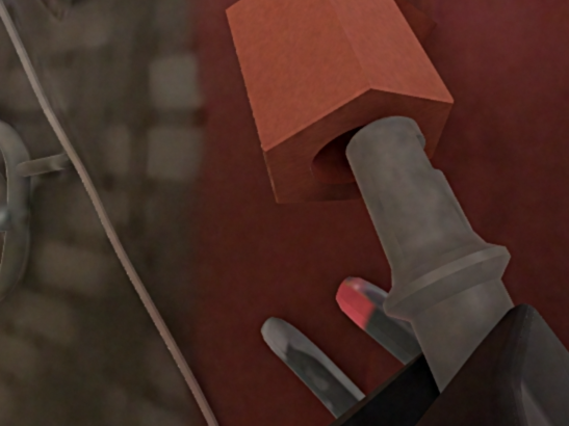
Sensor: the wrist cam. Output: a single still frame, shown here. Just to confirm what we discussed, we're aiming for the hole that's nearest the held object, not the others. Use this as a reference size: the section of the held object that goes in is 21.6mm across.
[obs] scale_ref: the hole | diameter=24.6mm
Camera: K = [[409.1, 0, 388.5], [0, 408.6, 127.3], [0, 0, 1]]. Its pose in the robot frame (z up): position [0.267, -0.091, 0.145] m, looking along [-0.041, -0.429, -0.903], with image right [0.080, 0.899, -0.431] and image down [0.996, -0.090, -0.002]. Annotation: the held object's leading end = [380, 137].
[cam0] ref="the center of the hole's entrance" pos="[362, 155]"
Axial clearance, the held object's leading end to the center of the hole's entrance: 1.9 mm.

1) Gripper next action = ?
Shift the held object 5 mm left and 8 mm away from the camera. Then slide it straight in.

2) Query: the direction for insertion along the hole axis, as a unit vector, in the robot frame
[-0.83, -0.48, -0.29]

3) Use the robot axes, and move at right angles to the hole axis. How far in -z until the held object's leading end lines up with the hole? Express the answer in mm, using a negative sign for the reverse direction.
4
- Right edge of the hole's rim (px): [411, 134]
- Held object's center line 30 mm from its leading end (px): [442, 272]
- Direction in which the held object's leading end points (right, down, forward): [-0.38, -0.79, 0.49]
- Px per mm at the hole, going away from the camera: 2.0
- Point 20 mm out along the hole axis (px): [395, 234]
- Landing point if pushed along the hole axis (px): [377, 130]
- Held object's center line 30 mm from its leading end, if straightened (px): [442, 272]
